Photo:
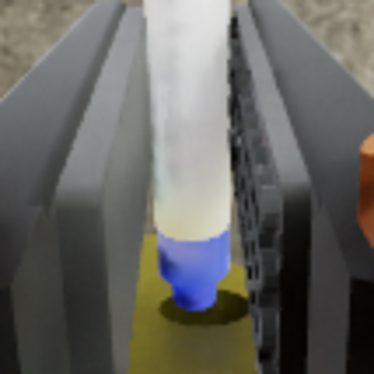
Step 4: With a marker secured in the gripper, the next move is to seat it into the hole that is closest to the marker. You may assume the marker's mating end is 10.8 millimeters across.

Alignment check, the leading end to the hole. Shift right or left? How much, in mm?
Right, 1.6 mm

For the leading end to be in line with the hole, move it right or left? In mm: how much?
Right, 1.6 mm

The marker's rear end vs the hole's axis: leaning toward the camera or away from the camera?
Toward

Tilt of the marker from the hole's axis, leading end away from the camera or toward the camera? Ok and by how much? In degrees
Away, 12°

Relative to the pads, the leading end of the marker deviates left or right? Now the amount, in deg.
0°

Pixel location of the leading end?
[194, 297]

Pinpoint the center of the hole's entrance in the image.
[205, 306]

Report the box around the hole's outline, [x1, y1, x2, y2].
[159, 289, 251, 326]

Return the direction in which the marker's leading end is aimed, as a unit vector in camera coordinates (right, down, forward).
[0.01, 0.91, 0.40]

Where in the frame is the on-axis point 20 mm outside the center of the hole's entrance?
[202, 180]

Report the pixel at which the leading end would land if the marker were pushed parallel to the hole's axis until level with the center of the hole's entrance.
[194, 306]

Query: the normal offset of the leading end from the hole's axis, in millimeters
1.6 mm
